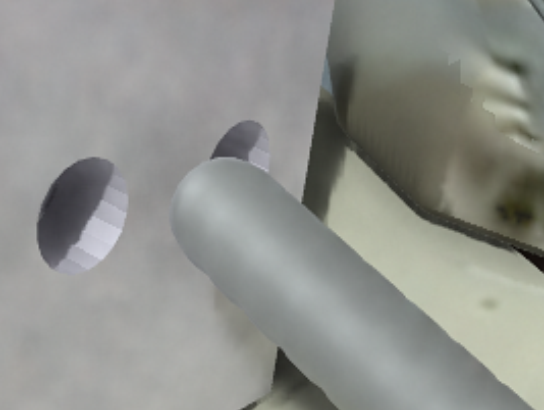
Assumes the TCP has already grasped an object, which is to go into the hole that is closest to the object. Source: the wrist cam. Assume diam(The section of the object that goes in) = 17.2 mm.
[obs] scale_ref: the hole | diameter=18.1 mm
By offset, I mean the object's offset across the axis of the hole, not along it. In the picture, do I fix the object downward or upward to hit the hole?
Fix it downward in the picture.
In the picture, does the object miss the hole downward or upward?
It misses upward in the picture.
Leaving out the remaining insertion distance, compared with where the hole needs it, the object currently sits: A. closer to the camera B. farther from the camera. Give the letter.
B
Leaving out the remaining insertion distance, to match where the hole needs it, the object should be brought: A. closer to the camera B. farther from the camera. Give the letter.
A
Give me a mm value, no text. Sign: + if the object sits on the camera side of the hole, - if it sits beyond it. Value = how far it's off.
-3.8
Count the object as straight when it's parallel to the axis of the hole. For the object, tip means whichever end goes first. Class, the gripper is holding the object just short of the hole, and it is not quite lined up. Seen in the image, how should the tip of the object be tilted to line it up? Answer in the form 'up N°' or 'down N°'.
down 13°
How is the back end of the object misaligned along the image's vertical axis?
Tilted down
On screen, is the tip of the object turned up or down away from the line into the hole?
up
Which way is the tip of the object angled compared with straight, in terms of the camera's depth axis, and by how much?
Away from the camera, 18°
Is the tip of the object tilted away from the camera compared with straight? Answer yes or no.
yes
